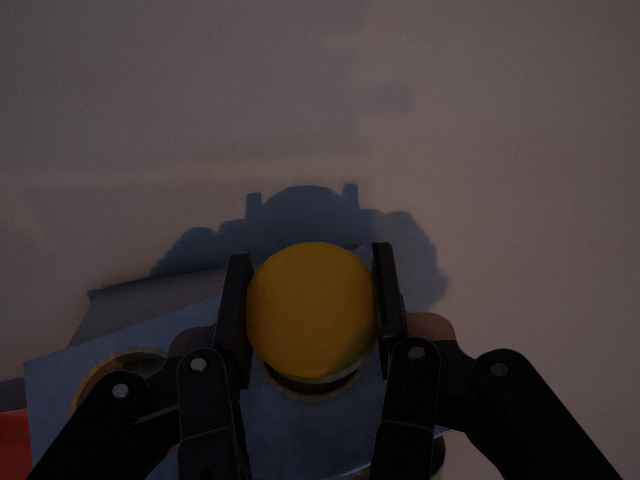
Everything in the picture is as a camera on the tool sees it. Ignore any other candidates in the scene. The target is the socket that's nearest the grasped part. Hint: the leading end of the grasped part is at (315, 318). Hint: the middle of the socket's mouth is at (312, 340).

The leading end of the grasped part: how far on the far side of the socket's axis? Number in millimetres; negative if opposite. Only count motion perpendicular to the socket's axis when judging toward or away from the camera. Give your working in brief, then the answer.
Leading end at (315, 318), socket at (312, 340)
Gap along the axis ≈ 40.8 mm
Pushed straight in, it lands at (317, 353)
Its miss has a component of 12.5 px nearer to the camera
Scale that way ≈ 2.45 px/mm
Offset = 12.5 / 2.45 = 5.1 mm
Answer: -5.1
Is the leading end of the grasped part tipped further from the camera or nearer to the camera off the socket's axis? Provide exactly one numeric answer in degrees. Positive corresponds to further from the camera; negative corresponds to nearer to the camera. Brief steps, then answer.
If it were straight, the grasped part would be seen about 20° from end-on
It's seen about 15° from end-on
Its back end leans 20 - 15 = 5° nearer to the camera, so its leading end points further from the camera
Answer: 5
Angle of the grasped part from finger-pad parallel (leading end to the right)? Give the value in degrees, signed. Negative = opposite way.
0
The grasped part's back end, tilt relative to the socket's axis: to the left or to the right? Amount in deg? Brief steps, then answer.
Leading end at (315, 318)
10 mm back along its center line: (313, 310)
If it were straight, that would be at (315, 307)
The difference has a component of 2.4 px to the left
At about 3.24 px/mm, that's 2.4 / 3.24 = 0.7 mm
Its back end leans asin(0.7 / 10) = 4° that way, so its leading end points to the right
Answer: Left, 4°
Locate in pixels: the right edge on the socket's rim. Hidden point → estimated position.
(365, 337)
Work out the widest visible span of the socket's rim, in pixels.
106 px
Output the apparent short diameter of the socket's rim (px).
103 px
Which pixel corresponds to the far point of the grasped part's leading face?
(312, 258)
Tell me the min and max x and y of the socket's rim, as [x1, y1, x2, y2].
[259, 291, 365, 395]
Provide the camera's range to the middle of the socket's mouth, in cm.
20.7 cm
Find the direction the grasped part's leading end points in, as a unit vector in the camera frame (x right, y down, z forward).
[0.08, 0.39, 0.92]
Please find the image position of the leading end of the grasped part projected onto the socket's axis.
(309, 304)
